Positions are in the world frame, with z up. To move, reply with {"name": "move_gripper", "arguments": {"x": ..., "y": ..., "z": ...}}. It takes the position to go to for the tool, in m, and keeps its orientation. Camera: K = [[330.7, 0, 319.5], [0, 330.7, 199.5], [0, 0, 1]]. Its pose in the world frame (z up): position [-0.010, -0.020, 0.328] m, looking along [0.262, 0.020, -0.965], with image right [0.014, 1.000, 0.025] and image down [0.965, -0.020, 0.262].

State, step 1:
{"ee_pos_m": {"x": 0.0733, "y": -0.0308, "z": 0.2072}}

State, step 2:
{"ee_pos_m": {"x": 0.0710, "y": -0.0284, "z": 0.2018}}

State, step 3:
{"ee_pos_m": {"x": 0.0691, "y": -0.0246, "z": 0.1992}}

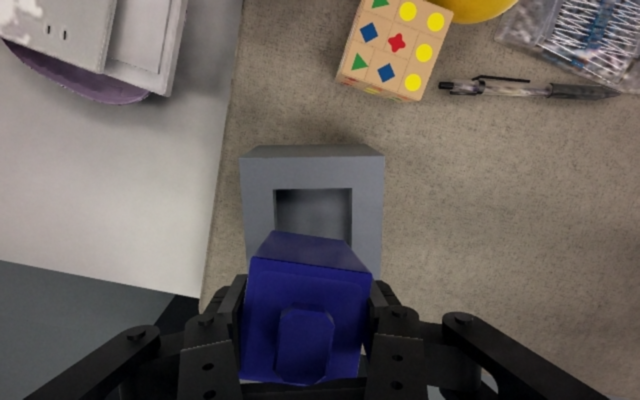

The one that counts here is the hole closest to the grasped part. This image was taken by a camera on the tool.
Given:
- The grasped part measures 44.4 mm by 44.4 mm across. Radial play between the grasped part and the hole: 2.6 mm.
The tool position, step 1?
{"x": 0.0733, "y": -0.0308, "z": 0.2072}
